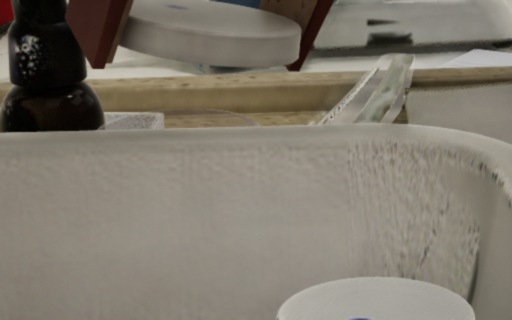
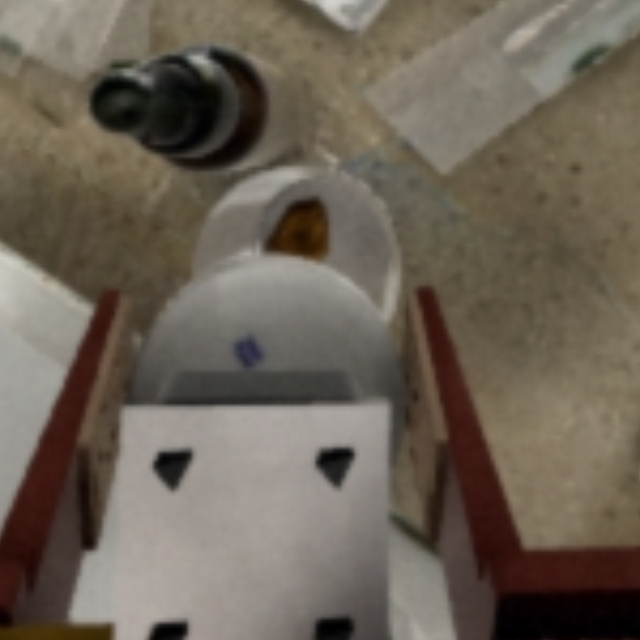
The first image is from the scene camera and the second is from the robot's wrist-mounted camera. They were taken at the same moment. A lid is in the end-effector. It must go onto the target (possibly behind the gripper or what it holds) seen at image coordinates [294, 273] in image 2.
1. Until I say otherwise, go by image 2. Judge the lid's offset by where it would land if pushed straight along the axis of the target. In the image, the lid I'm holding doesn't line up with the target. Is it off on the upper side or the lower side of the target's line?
lower
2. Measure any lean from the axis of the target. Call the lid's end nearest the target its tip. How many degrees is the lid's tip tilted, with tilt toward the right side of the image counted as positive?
-10°
